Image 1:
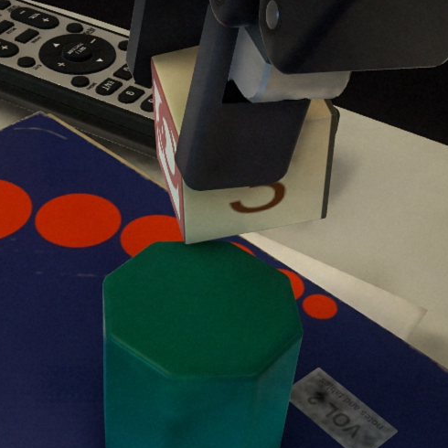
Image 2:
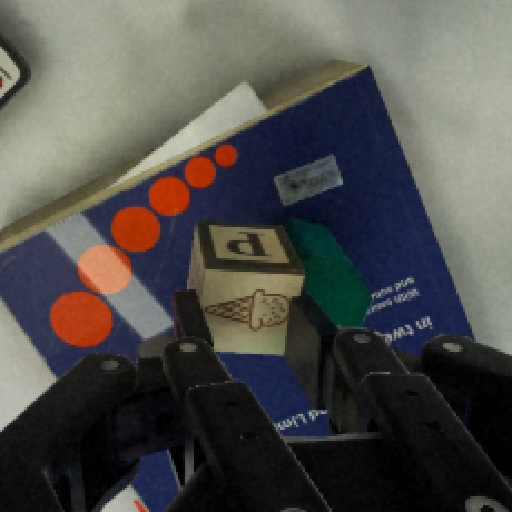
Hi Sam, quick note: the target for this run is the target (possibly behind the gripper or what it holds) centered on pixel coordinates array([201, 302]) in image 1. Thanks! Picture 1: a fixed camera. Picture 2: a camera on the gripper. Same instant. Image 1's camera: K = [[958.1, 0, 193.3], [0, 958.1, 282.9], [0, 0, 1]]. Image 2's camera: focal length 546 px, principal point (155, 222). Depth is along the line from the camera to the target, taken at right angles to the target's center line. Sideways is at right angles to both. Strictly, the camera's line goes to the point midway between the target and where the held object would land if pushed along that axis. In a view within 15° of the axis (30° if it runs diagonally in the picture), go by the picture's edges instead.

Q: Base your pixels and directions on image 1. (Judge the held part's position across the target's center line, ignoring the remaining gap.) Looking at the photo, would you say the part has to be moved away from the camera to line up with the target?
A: No
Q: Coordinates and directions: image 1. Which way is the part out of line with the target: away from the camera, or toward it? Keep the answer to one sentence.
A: It is out of line away from the camera.
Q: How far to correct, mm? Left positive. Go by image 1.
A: 5.3 mm
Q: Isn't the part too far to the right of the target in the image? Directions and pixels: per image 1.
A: Yes
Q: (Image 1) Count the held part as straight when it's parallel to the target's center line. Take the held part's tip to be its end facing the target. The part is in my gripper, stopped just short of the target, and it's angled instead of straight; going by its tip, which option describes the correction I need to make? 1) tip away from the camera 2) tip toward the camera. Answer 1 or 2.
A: 2
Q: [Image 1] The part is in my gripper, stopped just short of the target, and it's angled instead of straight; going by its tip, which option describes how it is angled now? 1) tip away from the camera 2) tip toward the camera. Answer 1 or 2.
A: 1
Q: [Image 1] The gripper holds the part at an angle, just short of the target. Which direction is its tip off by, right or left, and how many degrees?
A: Right, 4.3 degrees
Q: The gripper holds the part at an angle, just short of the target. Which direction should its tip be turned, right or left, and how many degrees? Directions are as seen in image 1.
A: Left, 4.3 degrees
